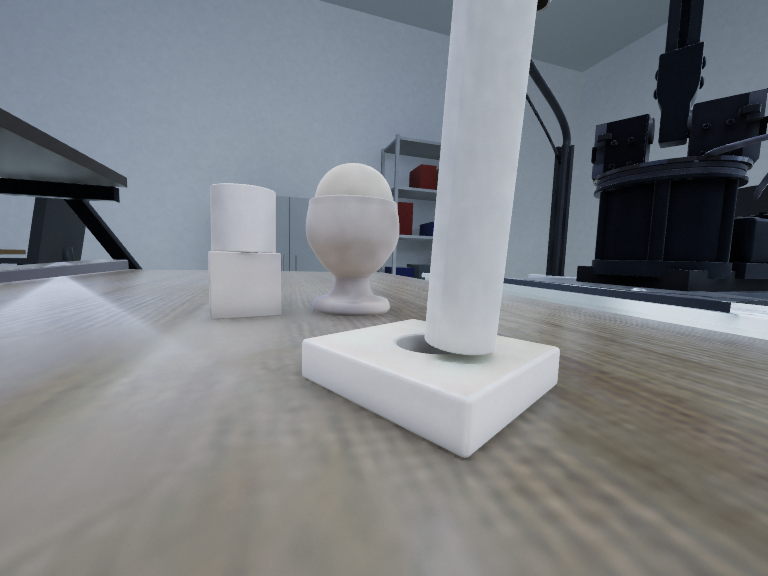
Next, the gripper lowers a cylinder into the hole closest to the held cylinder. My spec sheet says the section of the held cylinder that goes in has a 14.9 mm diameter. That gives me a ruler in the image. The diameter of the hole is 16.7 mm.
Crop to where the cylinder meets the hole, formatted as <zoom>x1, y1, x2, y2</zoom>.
<zoom>290, 40, 660, 410</zoom>
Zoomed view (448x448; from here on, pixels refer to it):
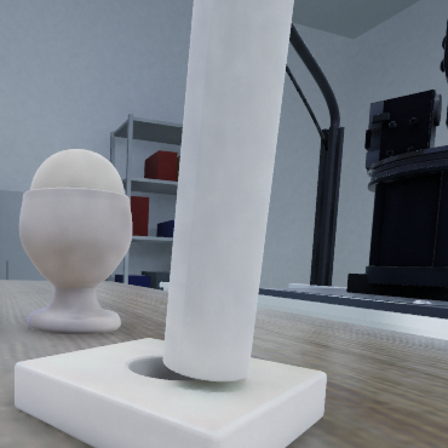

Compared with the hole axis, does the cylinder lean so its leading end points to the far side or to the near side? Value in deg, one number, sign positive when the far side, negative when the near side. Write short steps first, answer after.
If it were straight, the cylinder would be seen about 76° from end-on
It's seen about 73° from end-on
Its rear end leans 76 - 73 = 3° to the near side, so its leading end points to the far side
Final answer: 3

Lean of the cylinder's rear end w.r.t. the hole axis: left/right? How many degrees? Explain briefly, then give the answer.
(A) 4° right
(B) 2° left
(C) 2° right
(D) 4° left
Leading end at (204, 366)
50 mm back along its center line: (241, 61)
If it were straight, that would be at (219, 70)
The difference has a component of 19.9 px right
At about 6.47 px/mm, that's 19.9 / 6.47 = 3.1 mm
Its rear end leans asin(3.1 / 50) = 4° that way, so its leading end points left
Final answer: A

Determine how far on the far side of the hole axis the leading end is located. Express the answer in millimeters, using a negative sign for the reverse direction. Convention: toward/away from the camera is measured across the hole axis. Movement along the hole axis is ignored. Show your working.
Leading end at (204, 366), hole at (171, 366)
Gap along the axis ≈ 2.3 mm
Pushed straight in, it lands at (203, 379)
Its miss has a component of 10.3 px to the near side
Scale that way ≈ 1.43 px/mm
Offset = 10.3 / 1.43 = 7.2 mm
Final answer: -7.2

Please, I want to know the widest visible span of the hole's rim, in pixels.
88 px

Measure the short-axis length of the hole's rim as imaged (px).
22 px

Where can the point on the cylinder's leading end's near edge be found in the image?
(205, 381)

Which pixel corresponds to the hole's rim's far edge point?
(173, 356)

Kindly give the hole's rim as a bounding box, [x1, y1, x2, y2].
[128, 356, 216, 379]

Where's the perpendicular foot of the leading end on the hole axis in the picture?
(172, 355)
